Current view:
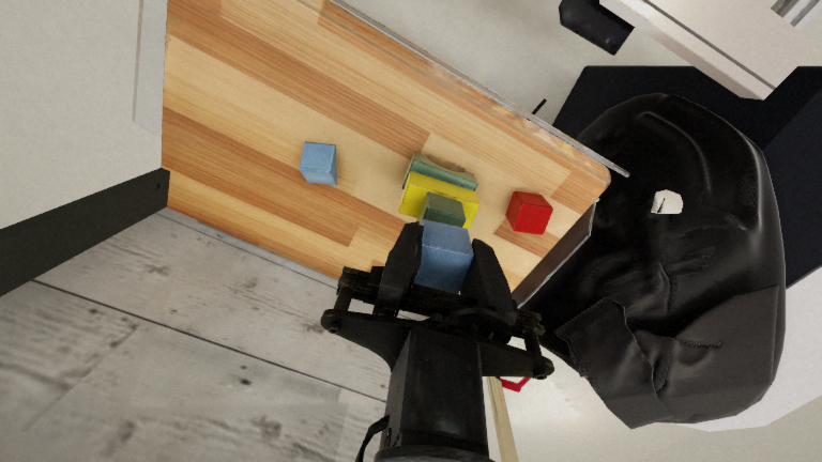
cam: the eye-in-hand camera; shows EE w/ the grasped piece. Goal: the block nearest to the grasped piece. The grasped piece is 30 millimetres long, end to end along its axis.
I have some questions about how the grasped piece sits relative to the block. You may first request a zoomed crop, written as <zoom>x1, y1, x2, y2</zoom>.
<zoom>370, 190, 500, 320</zoom>
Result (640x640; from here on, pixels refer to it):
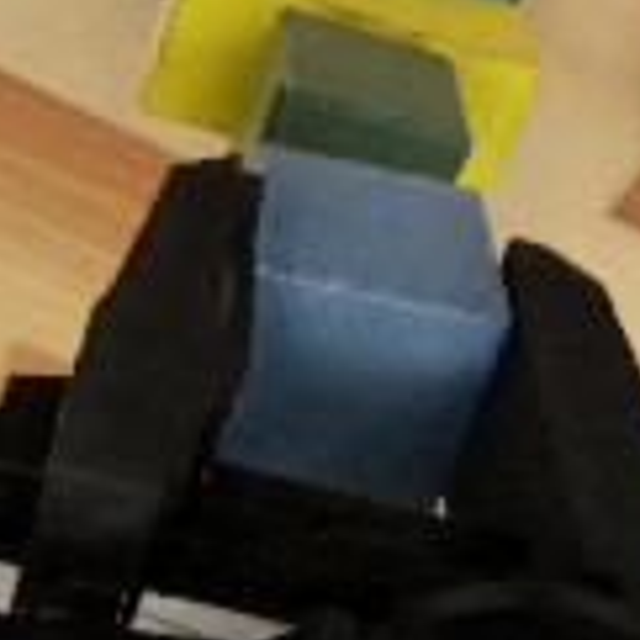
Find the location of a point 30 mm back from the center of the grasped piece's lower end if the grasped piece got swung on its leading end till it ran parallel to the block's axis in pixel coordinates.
(350, 400)
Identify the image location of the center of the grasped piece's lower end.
(341, 258)
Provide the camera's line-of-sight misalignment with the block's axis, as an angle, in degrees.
29°
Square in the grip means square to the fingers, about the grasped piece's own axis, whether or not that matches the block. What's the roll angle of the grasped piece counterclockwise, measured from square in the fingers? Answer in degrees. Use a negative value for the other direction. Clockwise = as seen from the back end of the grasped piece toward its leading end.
+2
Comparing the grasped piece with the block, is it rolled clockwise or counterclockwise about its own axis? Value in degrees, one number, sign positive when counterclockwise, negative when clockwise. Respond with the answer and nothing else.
+5
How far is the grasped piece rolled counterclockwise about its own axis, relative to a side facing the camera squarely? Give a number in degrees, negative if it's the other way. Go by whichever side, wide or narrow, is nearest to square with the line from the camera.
-18
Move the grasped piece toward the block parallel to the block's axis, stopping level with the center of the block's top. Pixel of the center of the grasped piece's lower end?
(336, 173)
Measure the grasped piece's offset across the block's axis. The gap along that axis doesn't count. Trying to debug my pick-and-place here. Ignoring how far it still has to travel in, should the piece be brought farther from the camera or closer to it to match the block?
Farther
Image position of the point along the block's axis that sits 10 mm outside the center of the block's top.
(346, 233)
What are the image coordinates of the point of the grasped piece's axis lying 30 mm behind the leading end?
(349, 397)
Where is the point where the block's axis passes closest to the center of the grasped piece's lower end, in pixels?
(350, 285)
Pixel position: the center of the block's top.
(343, 198)
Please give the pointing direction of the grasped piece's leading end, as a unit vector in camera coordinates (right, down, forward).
[0.06, -0.48, 0.88]
